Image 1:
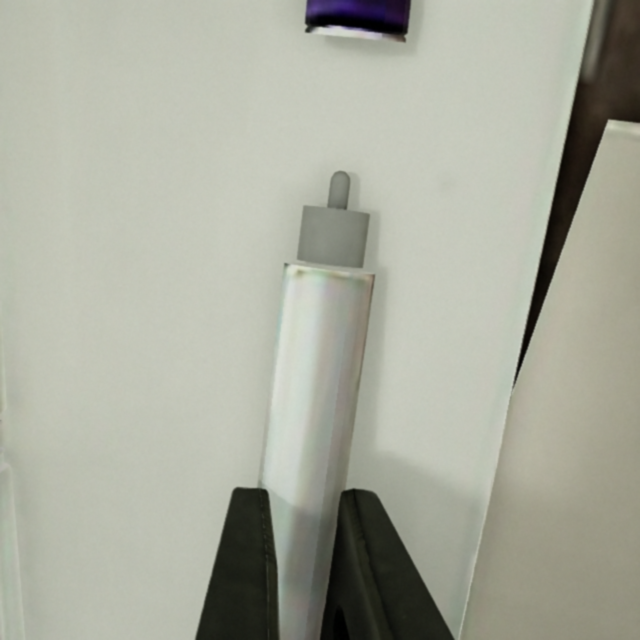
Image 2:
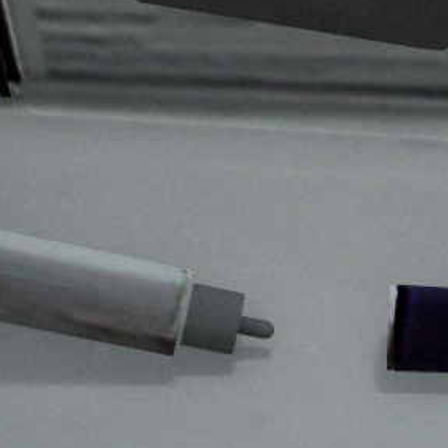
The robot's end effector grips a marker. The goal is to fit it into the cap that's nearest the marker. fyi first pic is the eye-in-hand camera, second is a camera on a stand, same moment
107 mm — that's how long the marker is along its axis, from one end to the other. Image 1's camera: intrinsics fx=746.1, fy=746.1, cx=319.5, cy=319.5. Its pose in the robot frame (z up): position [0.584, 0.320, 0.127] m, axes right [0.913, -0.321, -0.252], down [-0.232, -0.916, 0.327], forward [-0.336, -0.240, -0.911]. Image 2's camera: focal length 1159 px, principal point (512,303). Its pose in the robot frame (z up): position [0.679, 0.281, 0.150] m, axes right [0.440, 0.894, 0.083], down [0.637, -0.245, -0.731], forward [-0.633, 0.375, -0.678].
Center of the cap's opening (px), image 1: (355,37)
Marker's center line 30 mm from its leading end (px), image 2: (64,288)
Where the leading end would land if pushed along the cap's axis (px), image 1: (355,37)
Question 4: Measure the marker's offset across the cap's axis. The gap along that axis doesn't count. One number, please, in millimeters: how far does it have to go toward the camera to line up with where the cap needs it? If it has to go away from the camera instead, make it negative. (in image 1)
+2.4 mm
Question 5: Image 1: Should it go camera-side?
Yes.
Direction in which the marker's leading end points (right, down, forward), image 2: [0.94, 0.21, 0.26]
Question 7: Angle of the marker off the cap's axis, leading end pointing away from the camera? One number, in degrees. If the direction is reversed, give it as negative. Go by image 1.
15
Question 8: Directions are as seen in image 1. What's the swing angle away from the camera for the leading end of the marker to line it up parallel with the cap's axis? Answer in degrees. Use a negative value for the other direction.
-15
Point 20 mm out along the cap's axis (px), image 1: (338,195)
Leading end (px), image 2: (274,331)
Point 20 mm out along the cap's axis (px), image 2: (253,321)
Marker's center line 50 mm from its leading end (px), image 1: (296,519)
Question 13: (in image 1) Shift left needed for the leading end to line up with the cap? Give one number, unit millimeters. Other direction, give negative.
0.1
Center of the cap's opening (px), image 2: (389,327)
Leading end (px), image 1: (341,170)
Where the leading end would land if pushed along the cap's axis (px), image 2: (389,336)
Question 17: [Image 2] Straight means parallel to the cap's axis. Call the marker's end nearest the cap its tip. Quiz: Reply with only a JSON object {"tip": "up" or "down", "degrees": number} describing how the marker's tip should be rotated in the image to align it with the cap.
{"tip": "up", "degrees": 9}
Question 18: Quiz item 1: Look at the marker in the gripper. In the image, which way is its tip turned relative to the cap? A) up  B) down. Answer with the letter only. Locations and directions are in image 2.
B
